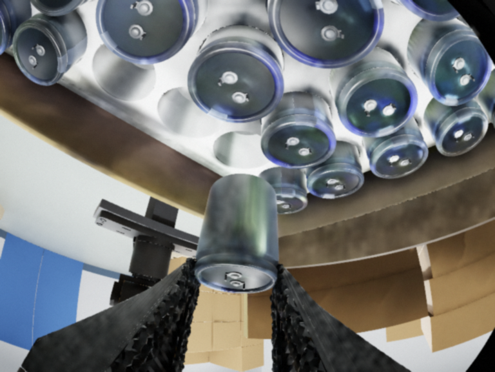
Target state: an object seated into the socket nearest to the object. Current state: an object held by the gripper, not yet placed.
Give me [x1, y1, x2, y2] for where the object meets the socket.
[80, 50, 360, 330]
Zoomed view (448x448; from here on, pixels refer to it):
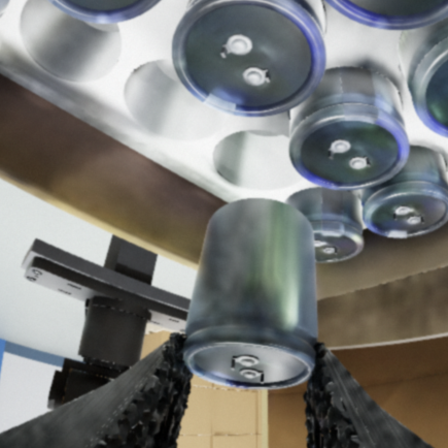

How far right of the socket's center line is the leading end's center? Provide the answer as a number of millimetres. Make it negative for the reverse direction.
3.2

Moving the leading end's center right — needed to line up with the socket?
No

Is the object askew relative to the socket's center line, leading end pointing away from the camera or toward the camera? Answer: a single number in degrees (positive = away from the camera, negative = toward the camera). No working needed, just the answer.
15

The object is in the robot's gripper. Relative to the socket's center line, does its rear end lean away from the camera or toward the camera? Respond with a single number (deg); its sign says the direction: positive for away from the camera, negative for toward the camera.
-15

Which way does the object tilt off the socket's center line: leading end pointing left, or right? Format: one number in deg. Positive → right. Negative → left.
0

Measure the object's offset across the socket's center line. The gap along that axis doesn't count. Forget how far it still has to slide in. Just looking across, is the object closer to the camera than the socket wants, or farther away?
closer

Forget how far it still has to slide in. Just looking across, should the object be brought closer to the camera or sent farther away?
farther away

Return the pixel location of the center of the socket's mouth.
(259, 163)

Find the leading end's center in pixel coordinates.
(260, 235)

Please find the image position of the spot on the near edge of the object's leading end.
(265, 195)

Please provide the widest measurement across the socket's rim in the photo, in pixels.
96 px

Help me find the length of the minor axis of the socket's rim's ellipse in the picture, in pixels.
59 px

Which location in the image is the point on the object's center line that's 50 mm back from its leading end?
(248, 370)

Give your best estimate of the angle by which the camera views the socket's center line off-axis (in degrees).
52 degrees

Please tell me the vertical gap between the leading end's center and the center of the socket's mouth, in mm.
33.9 mm

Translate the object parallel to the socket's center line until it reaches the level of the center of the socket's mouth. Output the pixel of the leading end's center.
(267, 161)
